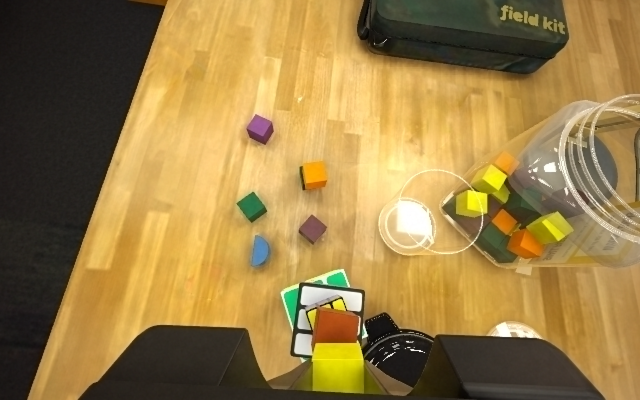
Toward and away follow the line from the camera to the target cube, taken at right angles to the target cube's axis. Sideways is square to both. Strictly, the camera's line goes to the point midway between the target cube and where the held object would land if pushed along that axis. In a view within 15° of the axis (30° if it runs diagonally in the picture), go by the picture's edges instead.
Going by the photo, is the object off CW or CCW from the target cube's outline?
It's off 10° CCW.
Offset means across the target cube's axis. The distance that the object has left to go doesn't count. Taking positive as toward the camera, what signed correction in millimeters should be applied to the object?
+13 mm
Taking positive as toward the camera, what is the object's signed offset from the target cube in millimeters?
-13 mm
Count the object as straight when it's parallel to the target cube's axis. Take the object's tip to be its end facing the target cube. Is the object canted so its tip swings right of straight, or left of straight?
Right
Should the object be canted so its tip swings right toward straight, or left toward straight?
Left
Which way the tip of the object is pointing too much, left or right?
It points too much to the right.
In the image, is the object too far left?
Yes
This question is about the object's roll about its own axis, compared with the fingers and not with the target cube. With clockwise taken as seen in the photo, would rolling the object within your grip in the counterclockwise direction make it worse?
Yes
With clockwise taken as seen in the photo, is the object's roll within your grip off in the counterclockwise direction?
Yes
